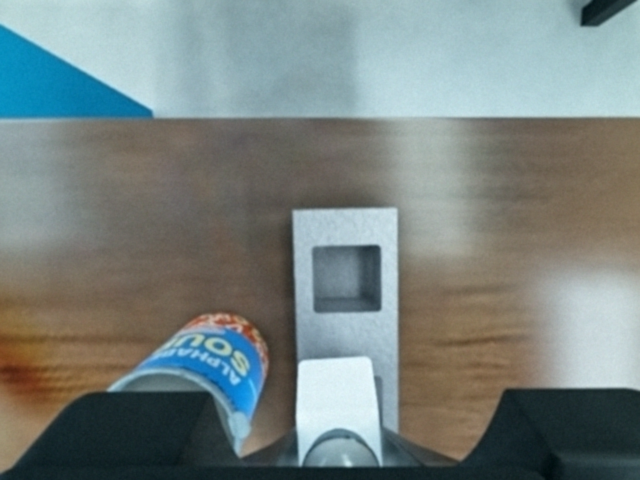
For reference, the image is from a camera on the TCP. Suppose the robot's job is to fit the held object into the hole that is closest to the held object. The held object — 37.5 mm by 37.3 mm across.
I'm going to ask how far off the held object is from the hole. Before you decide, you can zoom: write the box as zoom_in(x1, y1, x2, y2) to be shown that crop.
zoom_in(200, 210, 460, 470)
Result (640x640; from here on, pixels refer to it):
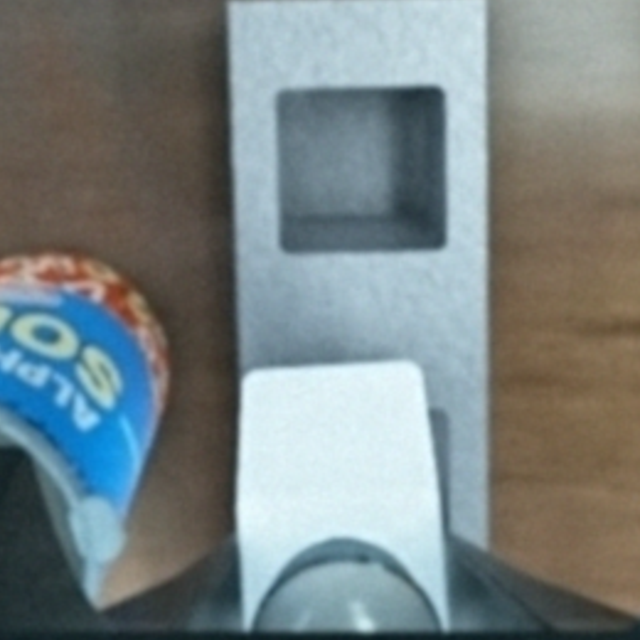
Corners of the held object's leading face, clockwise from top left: (244, 370), (417, 360), (430, 535), (255, 545)
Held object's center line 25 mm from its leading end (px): (339, 509)
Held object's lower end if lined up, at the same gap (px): (372, 531)
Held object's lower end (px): (336, 452)
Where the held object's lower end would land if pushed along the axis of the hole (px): (334, 414)
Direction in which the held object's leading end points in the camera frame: [0.03, 0.04, 1.00]
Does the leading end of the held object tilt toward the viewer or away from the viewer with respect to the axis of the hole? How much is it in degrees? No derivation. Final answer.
8° away
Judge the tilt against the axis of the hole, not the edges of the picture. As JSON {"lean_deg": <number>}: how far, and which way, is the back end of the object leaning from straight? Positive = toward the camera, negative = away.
{"lean_deg": 8}
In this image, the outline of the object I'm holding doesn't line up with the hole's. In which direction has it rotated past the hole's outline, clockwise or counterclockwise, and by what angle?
Counterclockwise, 3°.
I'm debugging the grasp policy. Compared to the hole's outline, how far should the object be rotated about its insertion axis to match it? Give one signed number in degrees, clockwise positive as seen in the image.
3°
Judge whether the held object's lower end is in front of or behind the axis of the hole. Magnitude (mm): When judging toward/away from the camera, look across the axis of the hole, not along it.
19 mm in front
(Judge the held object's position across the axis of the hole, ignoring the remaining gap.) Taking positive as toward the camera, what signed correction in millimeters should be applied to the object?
-19 mm
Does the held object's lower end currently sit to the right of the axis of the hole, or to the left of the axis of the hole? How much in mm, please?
6 mm left
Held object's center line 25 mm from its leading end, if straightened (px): (341, 526)
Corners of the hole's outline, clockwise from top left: (283, 410), (449, 407), (450, 563), (287, 565)
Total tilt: 8°
